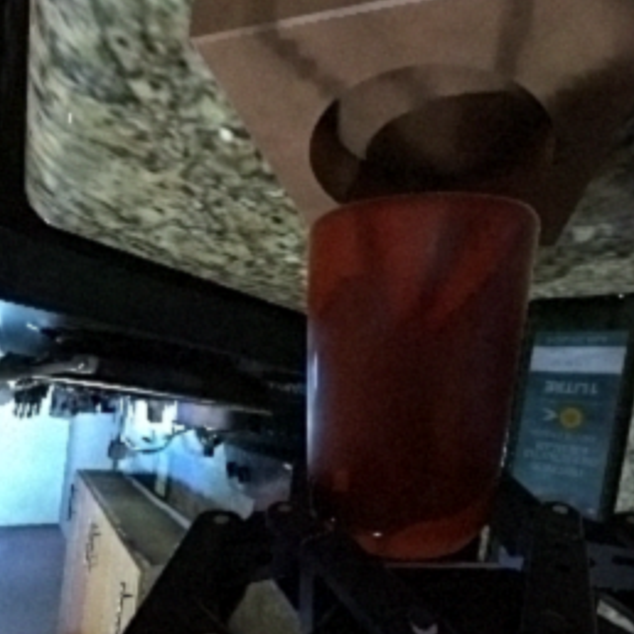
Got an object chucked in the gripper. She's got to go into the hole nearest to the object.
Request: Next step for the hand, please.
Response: Swing the object's back end 4.6° to the left and 16.2° nearer to the camera, pivoting on its leading end. Shift the object 1.0 mm to the left and 3.2 mm nearer to the camera. Then guide it straight in.
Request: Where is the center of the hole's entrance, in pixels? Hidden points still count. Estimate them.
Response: (422,169)
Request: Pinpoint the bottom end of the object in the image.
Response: (417,220)
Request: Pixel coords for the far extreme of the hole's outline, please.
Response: (413,228)
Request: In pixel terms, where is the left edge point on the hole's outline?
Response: (310,166)
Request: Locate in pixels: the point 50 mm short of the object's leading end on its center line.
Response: (406,374)
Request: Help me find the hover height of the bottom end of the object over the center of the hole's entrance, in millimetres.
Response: 14.4 mm
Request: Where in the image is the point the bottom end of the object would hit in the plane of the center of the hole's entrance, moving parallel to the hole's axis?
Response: (424,176)
